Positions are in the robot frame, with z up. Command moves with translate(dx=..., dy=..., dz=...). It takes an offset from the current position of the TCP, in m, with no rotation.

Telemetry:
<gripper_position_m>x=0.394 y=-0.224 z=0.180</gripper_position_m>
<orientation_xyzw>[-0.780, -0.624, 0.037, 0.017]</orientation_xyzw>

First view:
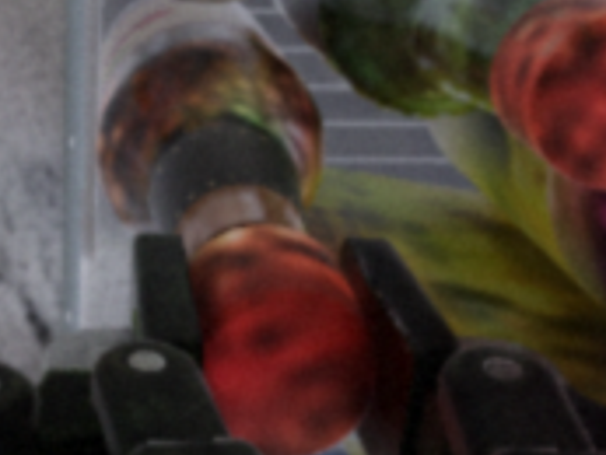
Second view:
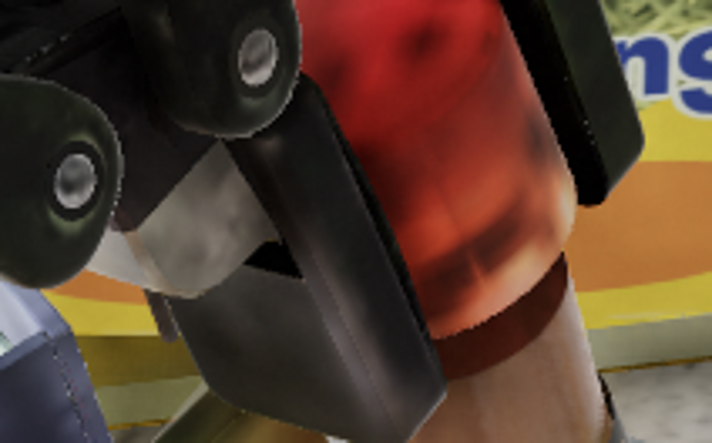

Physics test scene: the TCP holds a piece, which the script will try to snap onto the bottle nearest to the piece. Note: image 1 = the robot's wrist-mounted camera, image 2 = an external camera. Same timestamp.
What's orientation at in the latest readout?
[-0.780, -0.624, 0.037, 0.017]
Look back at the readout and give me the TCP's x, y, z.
x=0.394 y=-0.224 z=0.180
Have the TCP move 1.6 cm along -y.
translate(dx=0.000, dy=-0.016, dz=0.000)
